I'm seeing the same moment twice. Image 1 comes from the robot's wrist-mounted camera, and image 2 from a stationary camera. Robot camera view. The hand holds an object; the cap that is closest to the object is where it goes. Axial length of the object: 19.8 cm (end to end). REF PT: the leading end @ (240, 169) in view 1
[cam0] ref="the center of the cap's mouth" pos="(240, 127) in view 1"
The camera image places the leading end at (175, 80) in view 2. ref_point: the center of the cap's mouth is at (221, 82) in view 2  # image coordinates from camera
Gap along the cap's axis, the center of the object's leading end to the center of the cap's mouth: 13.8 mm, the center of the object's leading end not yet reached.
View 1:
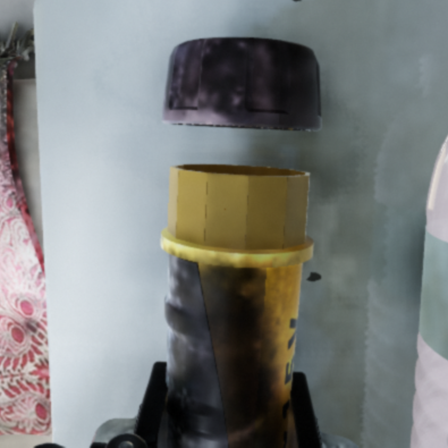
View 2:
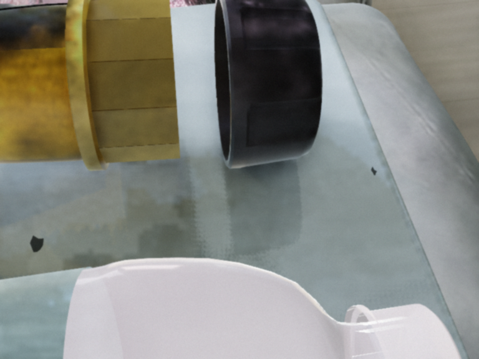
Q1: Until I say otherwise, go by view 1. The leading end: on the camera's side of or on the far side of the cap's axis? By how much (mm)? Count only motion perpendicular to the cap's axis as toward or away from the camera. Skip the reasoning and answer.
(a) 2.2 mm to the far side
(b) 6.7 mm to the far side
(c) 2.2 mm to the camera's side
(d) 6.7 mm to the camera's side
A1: c
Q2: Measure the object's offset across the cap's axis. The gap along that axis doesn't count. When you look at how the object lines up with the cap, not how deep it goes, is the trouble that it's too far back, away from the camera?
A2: No
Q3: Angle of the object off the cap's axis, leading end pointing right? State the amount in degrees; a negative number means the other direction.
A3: 0
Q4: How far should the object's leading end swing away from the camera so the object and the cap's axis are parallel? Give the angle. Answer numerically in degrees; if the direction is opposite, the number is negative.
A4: 0
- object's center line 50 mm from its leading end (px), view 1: (232, 317)
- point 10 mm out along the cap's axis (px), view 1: (238, 157)
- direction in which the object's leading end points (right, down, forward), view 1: [0.05, -0.99, -0.09]
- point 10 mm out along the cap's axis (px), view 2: (188, 83)
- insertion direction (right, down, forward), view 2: [0.99, -0.07, 0.11]
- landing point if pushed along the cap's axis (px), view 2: (222, 77)
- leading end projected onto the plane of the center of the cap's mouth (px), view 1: (242, 127)
